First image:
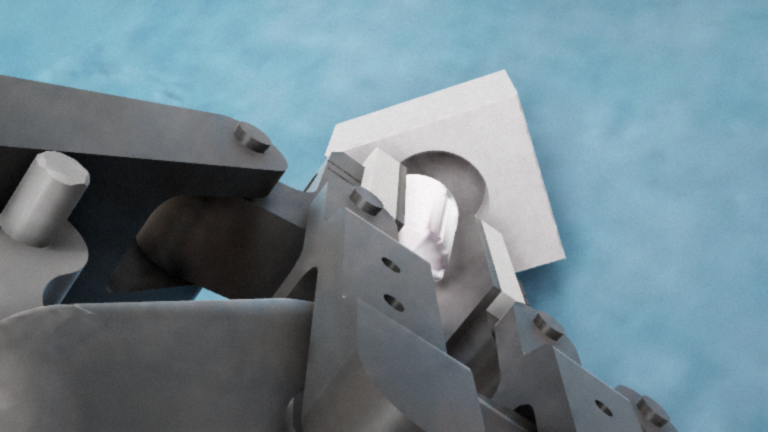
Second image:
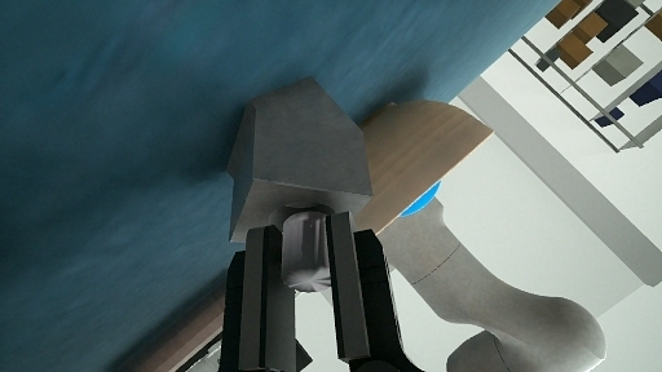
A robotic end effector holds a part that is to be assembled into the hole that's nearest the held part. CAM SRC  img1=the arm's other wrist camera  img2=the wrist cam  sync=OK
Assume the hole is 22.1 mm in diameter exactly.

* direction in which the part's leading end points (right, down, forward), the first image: [0.13, -0.48, 0.87]
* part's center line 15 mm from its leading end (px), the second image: (309, 271)
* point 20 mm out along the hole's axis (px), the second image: (305, 279)

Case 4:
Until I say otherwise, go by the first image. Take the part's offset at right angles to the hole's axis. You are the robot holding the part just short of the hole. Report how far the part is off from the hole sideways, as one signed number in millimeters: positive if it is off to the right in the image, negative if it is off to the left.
-4 mm

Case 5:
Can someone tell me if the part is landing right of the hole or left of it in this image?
It's landing left of it.
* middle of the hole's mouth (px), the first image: (434, 202)
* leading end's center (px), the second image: (310, 228)
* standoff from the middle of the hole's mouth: 0.005 m
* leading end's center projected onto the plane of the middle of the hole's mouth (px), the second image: (309, 214)
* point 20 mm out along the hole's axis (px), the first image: (437, 238)
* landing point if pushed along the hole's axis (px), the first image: (415, 204)
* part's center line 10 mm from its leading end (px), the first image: (409, 238)

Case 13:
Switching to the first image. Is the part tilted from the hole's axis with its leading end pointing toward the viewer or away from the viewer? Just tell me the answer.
toward

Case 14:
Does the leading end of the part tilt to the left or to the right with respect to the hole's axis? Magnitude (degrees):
right, 6 deg

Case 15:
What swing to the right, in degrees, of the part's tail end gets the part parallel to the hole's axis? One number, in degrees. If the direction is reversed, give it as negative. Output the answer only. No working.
6
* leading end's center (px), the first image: (415, 212)
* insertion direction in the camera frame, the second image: [-0.07, -0.83, 0.55]
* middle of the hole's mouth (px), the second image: (303, 219)
